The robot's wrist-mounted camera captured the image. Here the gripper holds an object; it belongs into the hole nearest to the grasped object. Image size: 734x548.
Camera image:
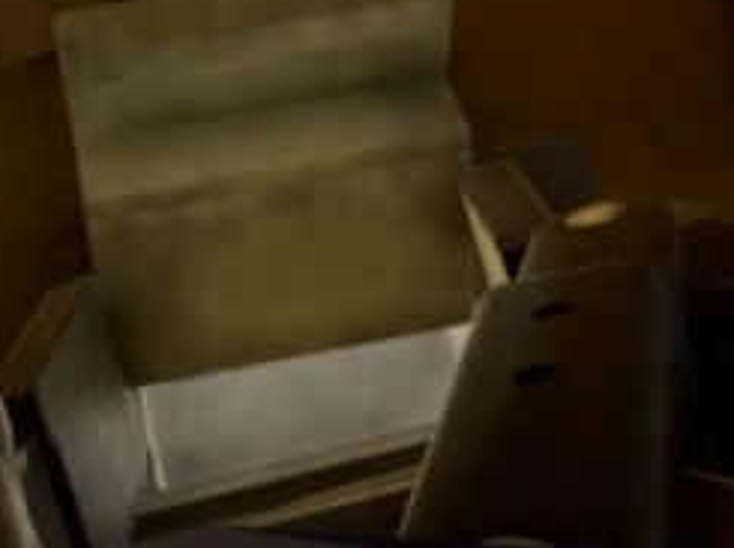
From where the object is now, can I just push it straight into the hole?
Not yet. Swing the object's back end 13° closer to the camera, pivoting on its leading end. Shift the object 4.2 mm right and 5.5 mm closer to the camera. Then slide it straight in.

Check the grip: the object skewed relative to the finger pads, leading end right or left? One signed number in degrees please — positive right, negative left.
-13

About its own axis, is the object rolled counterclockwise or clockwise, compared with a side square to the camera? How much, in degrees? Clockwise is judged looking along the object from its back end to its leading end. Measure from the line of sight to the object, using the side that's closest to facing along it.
Counterclockwise, 11°
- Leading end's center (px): (280, 294)
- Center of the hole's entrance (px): (315, 365)
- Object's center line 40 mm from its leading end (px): (272, 55)
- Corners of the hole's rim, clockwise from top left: (127, 331), (456, 251), (512, 402), (159, 491)
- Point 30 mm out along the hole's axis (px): (317, 263)
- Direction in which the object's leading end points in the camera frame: [0.05, 0.75, 0.66]
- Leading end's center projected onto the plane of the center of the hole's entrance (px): (281, 324)
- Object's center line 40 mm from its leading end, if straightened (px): (274, 126)
